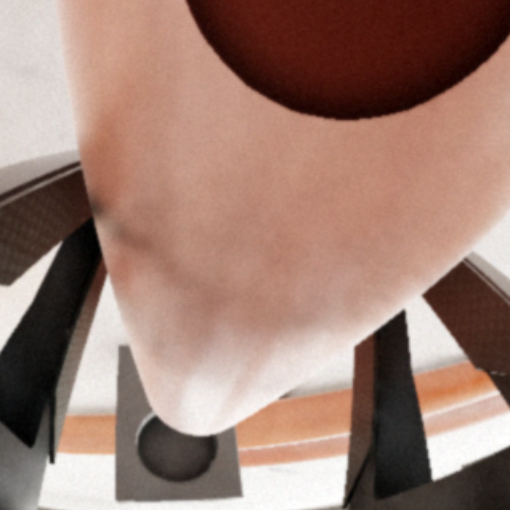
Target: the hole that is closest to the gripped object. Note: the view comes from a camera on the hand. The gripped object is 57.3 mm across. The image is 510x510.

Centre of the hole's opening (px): (177, 442)
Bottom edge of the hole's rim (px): (175, 482)
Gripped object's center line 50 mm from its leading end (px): (210, 353)
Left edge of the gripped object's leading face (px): (144, 376)
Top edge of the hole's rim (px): (178, 405)
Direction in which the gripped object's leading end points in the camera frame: [-0.13, 0.50, 0.86]
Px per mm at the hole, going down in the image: 1.3
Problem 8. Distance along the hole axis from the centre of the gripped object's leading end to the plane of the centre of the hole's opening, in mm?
Unclear when looking along the axis: probably 95 to 125 mm. A look from the side would help.
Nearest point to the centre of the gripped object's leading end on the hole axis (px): (190, 399)
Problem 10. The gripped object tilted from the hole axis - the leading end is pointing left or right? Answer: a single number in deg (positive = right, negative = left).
2.4
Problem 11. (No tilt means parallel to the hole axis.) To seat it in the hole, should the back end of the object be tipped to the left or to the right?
right
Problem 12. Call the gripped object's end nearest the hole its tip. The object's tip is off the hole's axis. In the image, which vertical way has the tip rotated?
Up
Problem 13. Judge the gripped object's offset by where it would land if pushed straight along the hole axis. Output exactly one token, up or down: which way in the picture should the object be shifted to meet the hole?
down
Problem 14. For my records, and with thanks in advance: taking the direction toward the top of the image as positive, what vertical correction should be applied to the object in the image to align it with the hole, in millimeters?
-10.8 mm
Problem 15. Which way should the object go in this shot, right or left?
It should go left.
